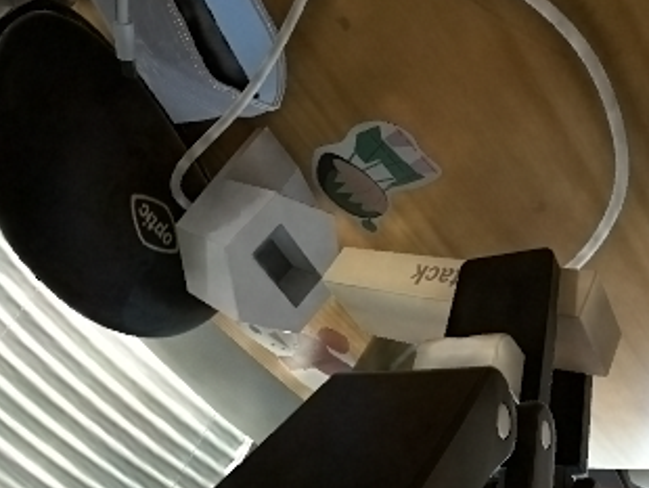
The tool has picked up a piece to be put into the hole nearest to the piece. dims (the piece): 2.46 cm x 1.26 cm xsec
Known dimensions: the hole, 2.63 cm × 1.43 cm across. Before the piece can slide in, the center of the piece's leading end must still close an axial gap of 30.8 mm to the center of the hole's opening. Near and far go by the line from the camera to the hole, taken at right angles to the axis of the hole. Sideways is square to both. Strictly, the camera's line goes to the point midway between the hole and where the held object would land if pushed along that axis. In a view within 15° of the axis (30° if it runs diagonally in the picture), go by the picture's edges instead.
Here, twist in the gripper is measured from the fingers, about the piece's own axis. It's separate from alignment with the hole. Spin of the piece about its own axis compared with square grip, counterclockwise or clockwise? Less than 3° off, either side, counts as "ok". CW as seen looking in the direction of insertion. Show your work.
Across its leading end, its midline runs from (342,307) to (365,274)
Square in the fingers, that would run from (342,308) to (364,274)
So it's rolled about 1° clockwise
Answer: ok

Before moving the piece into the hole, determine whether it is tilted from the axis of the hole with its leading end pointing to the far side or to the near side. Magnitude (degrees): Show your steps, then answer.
If it were straight, the piece would be seen about 43° from end-on
It's seen about 46° from end-on
Its back end leans 46 - 43 = 3° to the far side, so its leading end points to the near side
Answer: near side, 3°

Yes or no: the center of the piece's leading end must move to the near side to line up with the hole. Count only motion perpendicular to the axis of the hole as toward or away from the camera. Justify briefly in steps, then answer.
Leading end at (353,291), hole at (288,266)
Gap along the axis ≈ 30.8 mm
Pushed straight in, it lands at (293,267)
Its miss has a component of 5.0 px to the far side
Scale that way ≈ 2.5 px/mm
Offset = 5.0 / 2.5 = 2.0 mm
Answer: yes

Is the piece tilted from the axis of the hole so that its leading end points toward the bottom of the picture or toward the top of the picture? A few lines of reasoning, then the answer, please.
Leading end at (353,291)
50 mm back along its center line: (504,314)
If it were straight, that would be at (493,338)
The difference has a component of 26.3 px toward the top of the picture
At about 4.19 px/mm, that's 26.3 / 4.19 = 6.3 mm
Its back end leans asin(6.3 / 50) = 7° that way, so its leading end points toward the bottom of the picture
Answer: down
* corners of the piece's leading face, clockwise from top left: (344,245), (384,301), (363,333), (319,279)
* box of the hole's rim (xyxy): [251, 222, 322, 308]
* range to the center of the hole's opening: 20.2 cm
